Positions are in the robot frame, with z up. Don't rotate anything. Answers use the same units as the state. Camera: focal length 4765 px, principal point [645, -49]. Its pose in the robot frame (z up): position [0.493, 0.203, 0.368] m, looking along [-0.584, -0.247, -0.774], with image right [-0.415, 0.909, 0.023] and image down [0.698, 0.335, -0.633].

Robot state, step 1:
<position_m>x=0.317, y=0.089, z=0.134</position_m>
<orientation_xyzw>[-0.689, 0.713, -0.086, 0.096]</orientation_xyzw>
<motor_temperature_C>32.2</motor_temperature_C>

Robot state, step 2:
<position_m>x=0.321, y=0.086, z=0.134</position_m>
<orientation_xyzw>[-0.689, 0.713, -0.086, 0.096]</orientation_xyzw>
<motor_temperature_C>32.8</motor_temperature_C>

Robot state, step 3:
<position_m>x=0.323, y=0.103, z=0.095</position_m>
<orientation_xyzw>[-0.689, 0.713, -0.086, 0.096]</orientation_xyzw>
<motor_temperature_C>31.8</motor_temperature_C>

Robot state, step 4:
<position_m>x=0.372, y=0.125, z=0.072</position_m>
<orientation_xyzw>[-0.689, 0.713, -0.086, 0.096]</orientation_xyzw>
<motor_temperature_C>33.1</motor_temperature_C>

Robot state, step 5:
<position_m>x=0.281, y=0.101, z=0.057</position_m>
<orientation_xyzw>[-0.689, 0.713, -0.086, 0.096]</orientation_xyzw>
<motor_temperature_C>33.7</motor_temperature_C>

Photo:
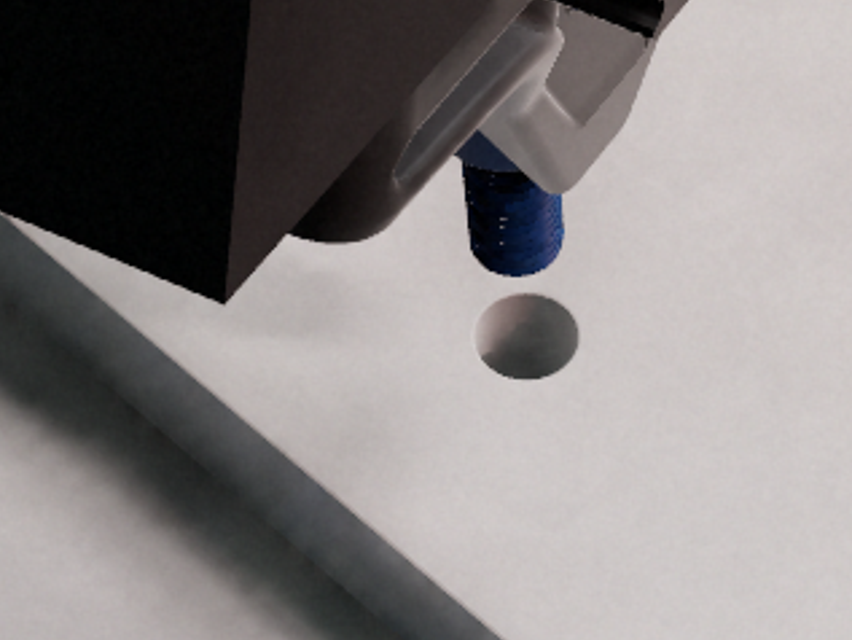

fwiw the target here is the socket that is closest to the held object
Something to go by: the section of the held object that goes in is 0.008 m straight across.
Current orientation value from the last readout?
[-0.689, 0.713, -0.086, 0.096]

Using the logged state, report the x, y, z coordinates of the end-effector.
x=0.281, y=0.101, z=0.057

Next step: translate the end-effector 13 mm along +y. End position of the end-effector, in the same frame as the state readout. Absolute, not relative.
x=0.281, y=0.114, z=0.057

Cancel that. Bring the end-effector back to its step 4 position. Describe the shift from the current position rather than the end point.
x=0.091, y=0.024, z=0.015

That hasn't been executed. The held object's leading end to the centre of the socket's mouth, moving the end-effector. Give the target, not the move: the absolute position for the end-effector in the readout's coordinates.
x=0.279, y=0.101, z=0.041
